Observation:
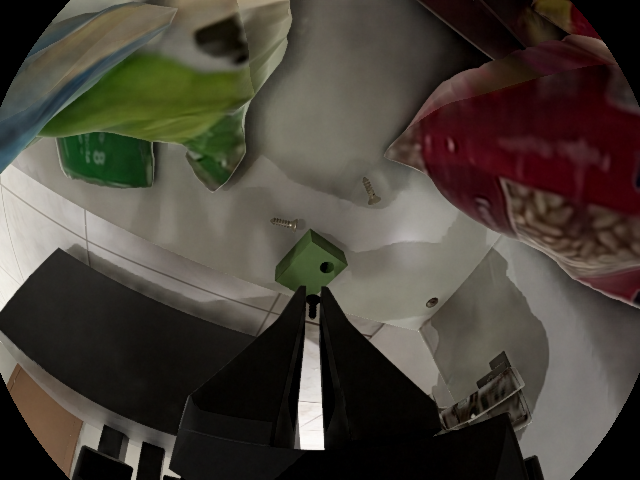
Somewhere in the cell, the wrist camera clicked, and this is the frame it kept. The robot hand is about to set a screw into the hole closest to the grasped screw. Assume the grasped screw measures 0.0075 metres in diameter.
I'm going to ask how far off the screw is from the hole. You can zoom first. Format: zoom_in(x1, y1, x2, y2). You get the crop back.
zoom_in(250, 240, 350, 340)
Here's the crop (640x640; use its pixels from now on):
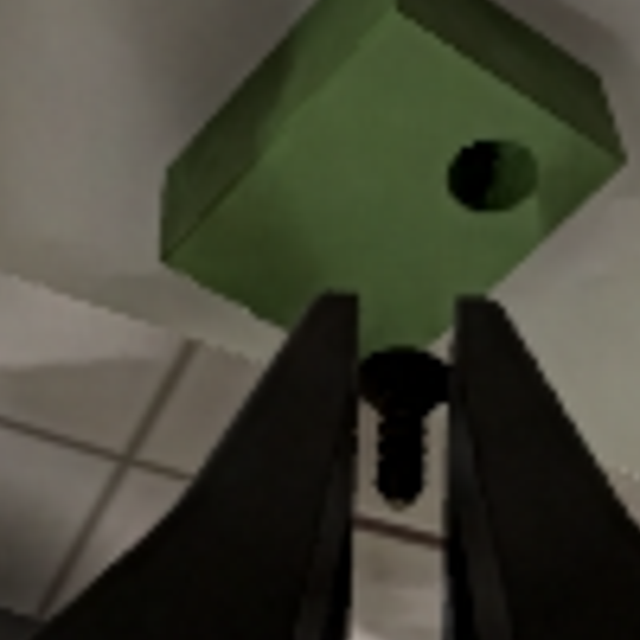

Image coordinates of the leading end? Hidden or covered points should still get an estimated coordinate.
(404, 376)

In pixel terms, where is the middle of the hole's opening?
(493, 176)

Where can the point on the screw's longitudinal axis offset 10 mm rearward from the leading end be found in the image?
(400, 483)

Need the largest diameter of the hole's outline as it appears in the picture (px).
95

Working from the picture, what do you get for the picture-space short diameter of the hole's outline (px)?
74

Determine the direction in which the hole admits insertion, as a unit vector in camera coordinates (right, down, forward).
[-0.10, -0.51, 0.85]

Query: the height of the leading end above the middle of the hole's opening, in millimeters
24.9

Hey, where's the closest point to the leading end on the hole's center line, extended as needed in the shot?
(534, 372)

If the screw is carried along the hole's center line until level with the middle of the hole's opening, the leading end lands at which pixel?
(381, 177)

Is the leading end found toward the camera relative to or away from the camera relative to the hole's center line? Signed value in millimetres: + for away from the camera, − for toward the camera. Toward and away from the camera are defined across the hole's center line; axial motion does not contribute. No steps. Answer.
-1.9

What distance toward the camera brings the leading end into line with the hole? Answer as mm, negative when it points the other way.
-1.9

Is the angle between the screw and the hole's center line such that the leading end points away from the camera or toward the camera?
toward

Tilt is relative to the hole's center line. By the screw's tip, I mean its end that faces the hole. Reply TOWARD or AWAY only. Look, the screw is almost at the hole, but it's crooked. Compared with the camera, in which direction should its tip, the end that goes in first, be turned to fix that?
AWAY

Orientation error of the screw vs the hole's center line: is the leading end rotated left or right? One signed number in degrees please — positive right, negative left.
7
